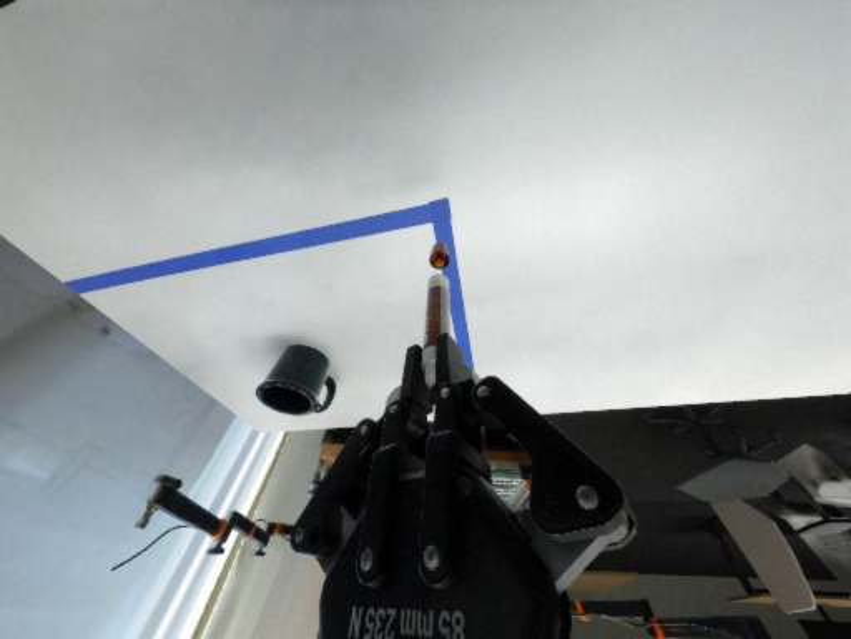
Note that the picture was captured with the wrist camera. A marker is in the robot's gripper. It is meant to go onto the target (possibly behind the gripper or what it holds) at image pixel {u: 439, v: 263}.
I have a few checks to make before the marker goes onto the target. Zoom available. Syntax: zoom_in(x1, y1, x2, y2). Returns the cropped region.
zoom_in(350, 190, 520, 360)
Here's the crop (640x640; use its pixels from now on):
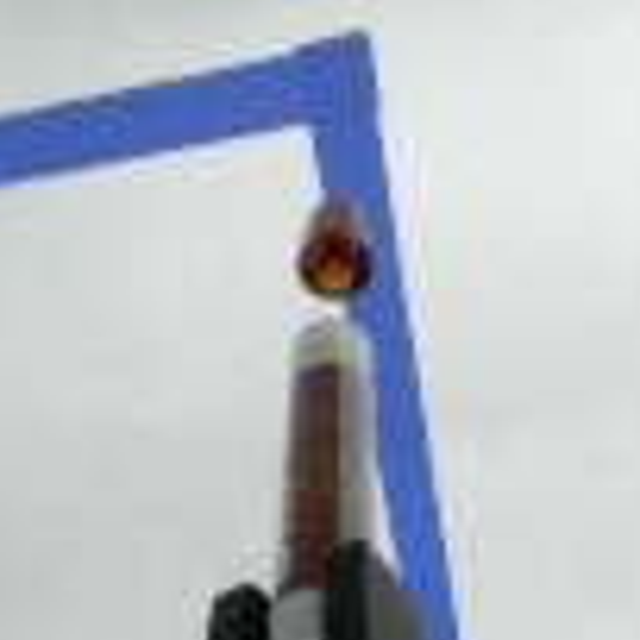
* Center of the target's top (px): [334, 278]
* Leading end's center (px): [332, 350]
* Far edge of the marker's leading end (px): [331, 383]
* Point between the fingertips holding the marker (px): [320, 601]
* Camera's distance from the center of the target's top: 25.3 cm
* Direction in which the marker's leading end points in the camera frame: [0.05, -0.65, 0.76]
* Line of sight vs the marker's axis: 33°
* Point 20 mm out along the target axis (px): [334, 322]

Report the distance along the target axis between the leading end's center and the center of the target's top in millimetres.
Hard to tell at this size: probably 14 to 40 mm. A closer look would help.
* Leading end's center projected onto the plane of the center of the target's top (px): [333, 285]

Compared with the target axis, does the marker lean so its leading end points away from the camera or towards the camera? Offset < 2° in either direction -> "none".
none
